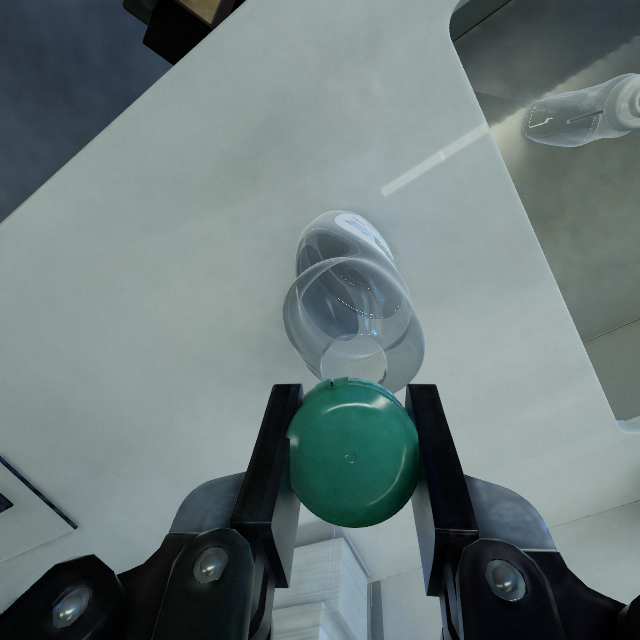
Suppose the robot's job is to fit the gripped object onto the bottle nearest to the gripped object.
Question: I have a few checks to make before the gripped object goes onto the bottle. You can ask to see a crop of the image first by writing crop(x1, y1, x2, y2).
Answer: crop(230, 250, 510, 530)
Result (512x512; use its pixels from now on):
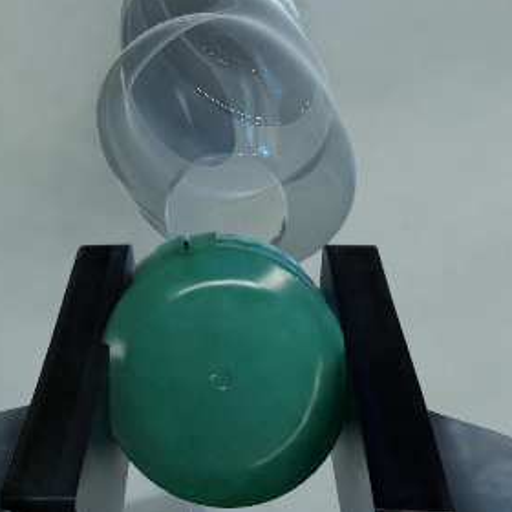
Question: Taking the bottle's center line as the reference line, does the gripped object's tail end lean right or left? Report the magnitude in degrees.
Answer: left, 1 deg
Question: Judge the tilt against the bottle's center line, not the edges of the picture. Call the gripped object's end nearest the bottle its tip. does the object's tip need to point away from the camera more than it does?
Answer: no
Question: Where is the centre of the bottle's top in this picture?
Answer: (225, 206)
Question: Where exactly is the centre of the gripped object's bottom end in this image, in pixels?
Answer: (225, 338)
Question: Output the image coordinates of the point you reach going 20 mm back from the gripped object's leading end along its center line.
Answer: (222, 374)
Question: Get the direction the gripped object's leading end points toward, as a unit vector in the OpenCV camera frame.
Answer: [0.11, 0.11, 0.99]
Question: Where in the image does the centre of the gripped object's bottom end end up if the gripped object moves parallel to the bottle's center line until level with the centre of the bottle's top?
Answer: (226, 207)
